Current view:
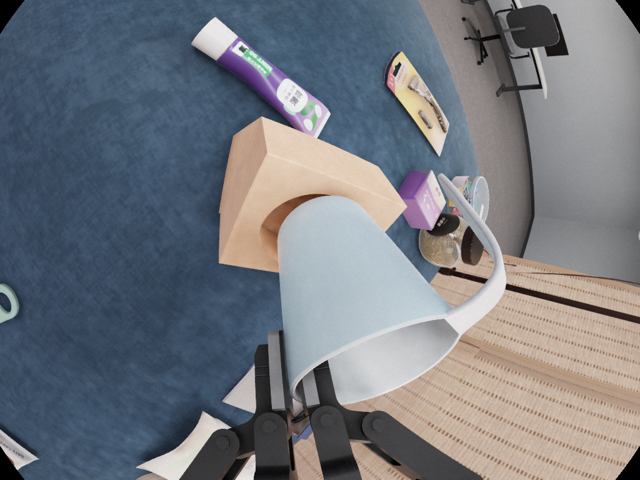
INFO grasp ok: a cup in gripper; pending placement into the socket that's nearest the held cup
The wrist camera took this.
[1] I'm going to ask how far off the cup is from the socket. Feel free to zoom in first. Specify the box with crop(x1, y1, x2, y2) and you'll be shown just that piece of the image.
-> crop(130, 150, 430, 450)
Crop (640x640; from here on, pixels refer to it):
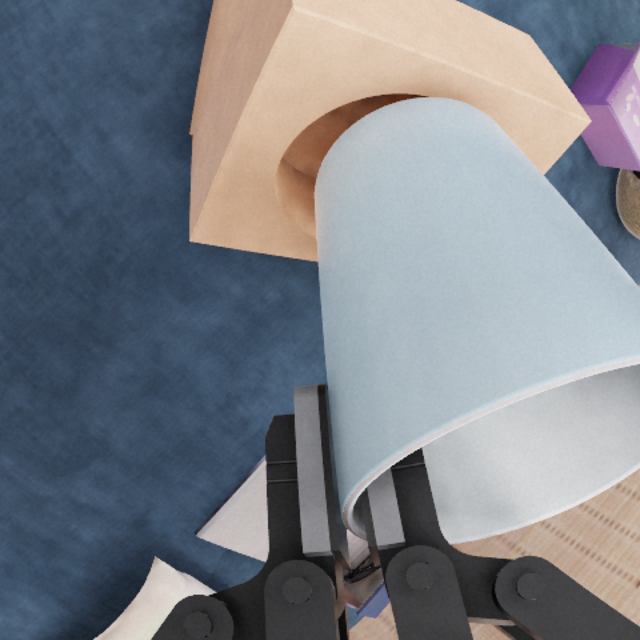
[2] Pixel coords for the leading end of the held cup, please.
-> (415, 184)
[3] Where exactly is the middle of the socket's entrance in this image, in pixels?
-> (381, 178)
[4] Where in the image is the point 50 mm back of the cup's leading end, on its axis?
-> (462, 298)
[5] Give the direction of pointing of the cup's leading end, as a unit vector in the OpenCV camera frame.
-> [-0.23, -0.60, 0.76]
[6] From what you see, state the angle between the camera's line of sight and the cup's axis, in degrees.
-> 40°
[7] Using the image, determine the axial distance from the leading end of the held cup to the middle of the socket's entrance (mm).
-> 8.3 mm
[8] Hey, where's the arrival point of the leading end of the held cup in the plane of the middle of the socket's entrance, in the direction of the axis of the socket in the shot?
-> (408, 166)
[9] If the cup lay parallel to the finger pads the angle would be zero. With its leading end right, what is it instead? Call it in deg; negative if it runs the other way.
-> -4
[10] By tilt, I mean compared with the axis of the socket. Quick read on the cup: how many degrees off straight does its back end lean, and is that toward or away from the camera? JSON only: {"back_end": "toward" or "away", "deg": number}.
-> {"back_end": "toward", "deg": 9}
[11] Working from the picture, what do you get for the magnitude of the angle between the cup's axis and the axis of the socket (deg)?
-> 10°
